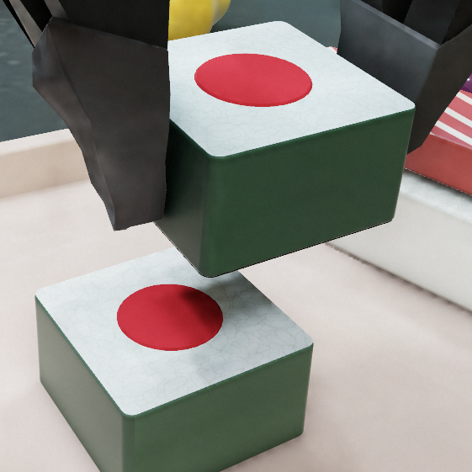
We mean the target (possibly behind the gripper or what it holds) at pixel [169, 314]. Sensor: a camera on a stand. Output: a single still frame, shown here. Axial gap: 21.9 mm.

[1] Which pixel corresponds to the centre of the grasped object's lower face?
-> (242, 191)

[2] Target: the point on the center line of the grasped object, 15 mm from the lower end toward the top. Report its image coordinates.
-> (250, 113)

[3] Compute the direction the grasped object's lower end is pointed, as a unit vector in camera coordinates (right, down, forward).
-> [-0.04, 0.86, 0.51]

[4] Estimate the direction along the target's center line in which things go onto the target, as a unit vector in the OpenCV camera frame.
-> [-0.02, 0.88, 0.47]

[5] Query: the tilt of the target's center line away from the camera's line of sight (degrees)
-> 52.2

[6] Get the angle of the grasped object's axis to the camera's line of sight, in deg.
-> 57.3

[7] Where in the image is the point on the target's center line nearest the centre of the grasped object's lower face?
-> (172, 207)

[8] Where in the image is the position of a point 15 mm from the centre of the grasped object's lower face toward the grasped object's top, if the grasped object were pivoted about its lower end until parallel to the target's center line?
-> (247, 111)

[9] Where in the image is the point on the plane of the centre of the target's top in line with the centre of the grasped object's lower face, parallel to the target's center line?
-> (235, 296)

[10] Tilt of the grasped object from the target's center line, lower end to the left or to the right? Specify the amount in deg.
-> 1.4 deg left

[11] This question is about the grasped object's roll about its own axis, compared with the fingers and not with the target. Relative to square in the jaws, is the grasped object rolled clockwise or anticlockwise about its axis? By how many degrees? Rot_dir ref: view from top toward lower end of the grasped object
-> 2.3 deg anticlockwise

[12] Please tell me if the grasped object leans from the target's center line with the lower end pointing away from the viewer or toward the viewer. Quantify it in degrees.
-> 2.5 deg away

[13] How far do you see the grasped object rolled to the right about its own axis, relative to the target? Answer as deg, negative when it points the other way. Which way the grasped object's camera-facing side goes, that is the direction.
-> -1.6

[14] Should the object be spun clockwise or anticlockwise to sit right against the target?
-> anticlockwise

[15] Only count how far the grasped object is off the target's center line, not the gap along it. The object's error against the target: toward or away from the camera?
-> Away

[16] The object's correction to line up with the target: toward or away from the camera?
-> Toward
